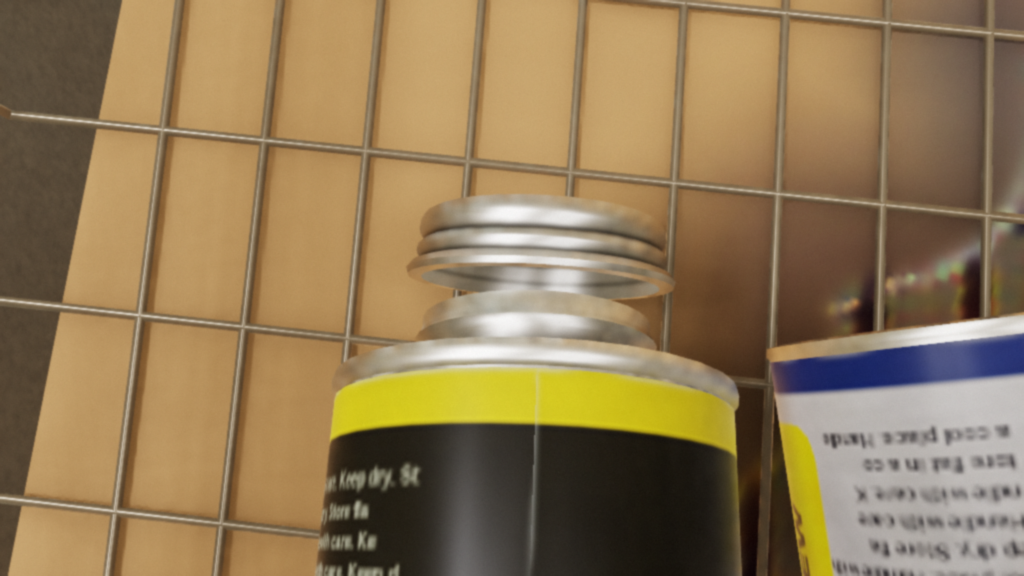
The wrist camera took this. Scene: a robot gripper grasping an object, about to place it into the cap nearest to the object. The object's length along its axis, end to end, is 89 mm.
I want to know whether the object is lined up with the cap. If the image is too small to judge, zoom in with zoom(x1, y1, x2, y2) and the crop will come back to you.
zoom(260, 40, 760, 540)
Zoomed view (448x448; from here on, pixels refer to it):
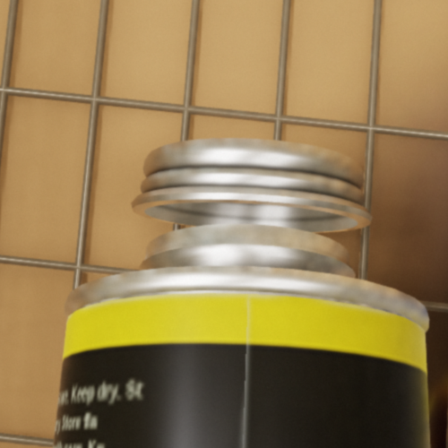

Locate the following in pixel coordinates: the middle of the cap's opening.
[250, 219]

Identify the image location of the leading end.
[247, 256]

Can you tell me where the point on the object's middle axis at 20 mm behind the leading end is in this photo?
[243, 358]

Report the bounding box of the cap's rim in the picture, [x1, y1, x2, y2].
[144, 202, 357, 232]

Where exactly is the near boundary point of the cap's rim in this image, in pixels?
[251, 203]

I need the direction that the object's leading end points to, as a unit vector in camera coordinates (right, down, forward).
[0.04, -0.94, 0.33]

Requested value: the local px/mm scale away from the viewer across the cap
0.6

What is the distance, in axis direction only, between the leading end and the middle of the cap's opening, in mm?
8.1

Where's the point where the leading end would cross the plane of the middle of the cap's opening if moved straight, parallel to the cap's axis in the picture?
[249, 216]

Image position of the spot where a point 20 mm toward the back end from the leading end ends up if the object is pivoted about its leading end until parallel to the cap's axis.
[241, 359]

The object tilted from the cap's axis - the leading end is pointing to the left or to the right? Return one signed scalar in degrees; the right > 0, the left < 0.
-1

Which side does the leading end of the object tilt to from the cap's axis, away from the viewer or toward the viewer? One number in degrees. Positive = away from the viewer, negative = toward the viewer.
+12

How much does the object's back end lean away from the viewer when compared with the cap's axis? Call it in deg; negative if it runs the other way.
-12

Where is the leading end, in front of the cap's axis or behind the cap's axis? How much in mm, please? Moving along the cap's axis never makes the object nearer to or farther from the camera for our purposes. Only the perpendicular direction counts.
4.7 mm in front

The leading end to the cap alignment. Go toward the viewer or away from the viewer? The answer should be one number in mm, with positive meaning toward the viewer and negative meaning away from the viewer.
-4.7

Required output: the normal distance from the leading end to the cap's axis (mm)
4.7

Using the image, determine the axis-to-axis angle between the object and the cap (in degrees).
12
